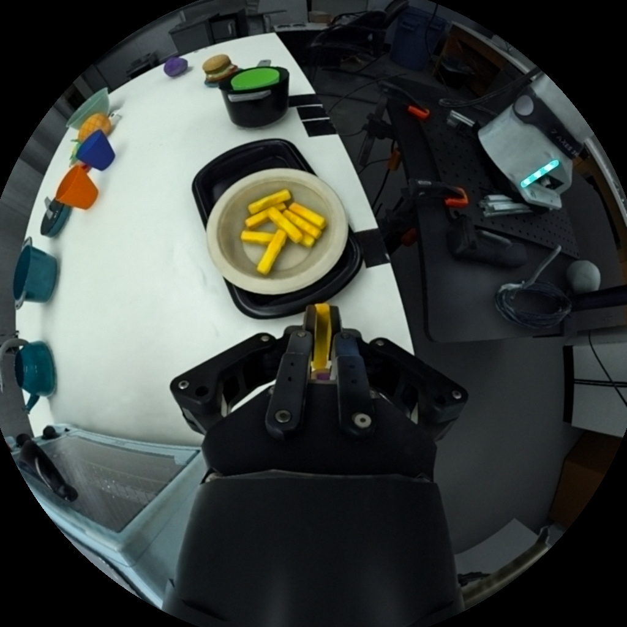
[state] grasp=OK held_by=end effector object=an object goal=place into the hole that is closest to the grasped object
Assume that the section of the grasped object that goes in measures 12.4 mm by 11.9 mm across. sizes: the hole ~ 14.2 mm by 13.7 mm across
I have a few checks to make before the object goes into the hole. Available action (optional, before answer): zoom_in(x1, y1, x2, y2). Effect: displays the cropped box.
zoom_in(280, 310, 380, 410)
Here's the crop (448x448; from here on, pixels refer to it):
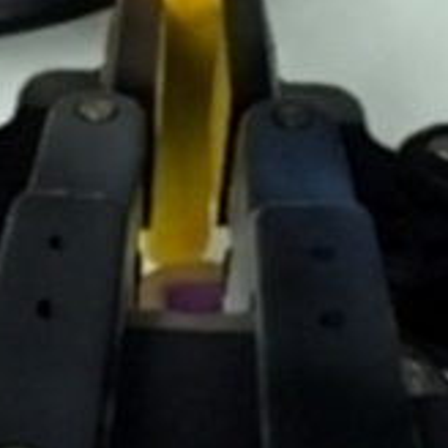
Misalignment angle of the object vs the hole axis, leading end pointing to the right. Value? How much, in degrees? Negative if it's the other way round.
1
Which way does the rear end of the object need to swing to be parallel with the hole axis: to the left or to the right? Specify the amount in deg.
right, 1 deg
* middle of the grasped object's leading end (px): (170, 248)
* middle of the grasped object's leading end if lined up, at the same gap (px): (211, 236)
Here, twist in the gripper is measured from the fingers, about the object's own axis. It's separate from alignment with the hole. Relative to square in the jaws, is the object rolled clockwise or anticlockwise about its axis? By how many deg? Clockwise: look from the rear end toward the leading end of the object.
anticlockwise, 14 deg
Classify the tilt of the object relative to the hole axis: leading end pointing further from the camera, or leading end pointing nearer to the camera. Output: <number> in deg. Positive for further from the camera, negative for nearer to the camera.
0
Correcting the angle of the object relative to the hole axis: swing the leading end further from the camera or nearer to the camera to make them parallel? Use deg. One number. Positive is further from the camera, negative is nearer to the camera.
0
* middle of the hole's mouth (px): (202, 309)
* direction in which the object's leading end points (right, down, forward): [-0.05, 0.88, 0.47]
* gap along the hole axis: 1.92 cm
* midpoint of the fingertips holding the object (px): (192, 32)
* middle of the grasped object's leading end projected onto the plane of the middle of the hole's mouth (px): (163, 322)
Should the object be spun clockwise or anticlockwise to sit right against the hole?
clockwise
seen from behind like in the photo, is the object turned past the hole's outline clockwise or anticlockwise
anticlockwise
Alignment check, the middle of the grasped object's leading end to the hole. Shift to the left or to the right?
right
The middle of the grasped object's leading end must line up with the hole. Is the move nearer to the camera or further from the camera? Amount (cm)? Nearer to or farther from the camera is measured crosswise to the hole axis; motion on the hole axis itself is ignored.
further, 0.48 cm
